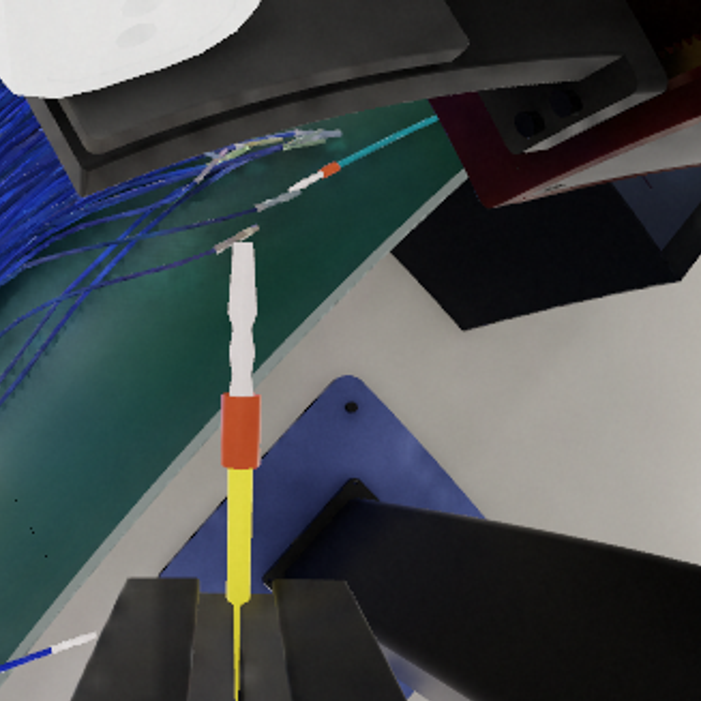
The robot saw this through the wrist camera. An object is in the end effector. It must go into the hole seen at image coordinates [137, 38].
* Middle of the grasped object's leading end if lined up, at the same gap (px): (239, 224)
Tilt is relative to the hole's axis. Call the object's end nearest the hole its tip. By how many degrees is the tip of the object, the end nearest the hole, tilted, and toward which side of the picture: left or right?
26° to the right
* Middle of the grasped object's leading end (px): (243, 242)
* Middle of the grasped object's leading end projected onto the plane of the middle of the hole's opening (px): (153, 74)
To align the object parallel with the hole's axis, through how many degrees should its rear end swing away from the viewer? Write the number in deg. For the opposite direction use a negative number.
-5
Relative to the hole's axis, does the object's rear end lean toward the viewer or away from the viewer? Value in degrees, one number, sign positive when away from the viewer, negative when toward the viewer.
+5
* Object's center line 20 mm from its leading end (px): (240, 493)
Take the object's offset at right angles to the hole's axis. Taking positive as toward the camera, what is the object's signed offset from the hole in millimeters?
-7 mm
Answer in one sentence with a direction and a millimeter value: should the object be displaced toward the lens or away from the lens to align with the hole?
It should be displaced 7 mm toward the lens.
